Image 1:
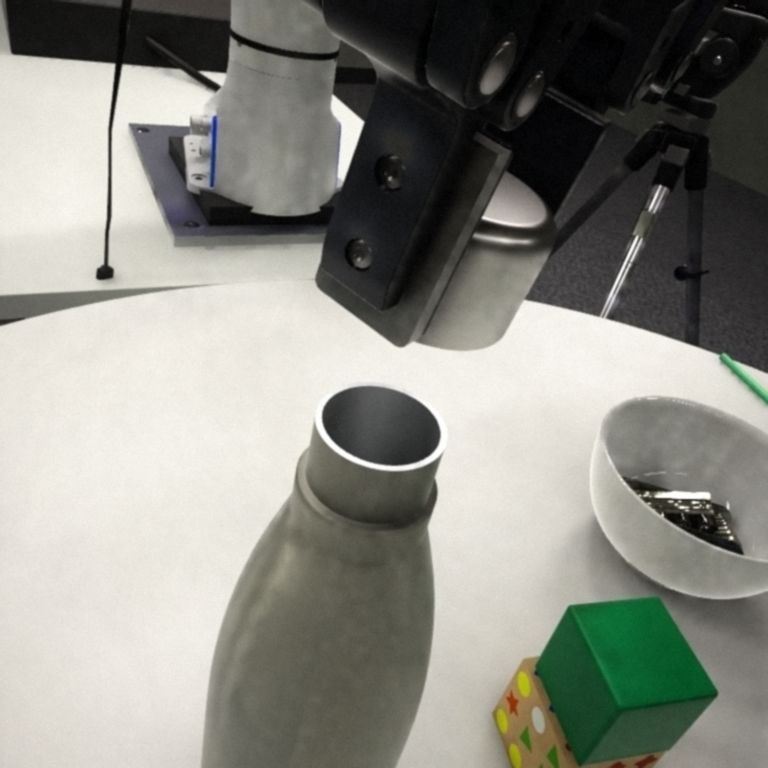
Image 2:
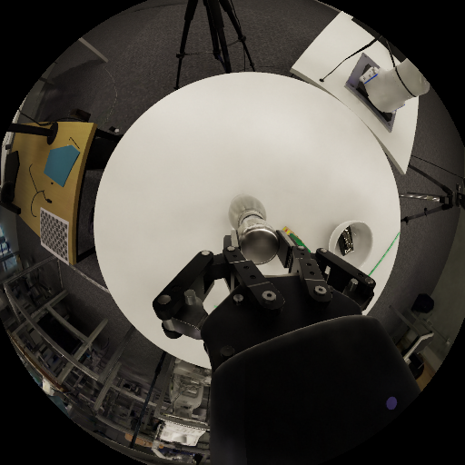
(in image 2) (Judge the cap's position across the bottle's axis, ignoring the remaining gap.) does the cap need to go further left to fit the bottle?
no
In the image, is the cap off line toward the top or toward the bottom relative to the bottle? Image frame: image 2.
Toward the bottom
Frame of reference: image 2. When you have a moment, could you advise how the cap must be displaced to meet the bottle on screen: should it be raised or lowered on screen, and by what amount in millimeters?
Raised, 1 mm
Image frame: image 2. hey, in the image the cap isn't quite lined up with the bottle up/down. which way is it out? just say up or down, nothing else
down
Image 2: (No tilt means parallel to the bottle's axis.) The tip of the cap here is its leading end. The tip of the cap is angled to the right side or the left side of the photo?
It is angled to the left side.
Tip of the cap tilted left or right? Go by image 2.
Left
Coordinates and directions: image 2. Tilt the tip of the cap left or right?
Right
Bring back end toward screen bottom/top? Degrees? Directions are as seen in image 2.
Toward screen top, 8°
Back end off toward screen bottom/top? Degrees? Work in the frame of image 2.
Toward screen bottom, 8°
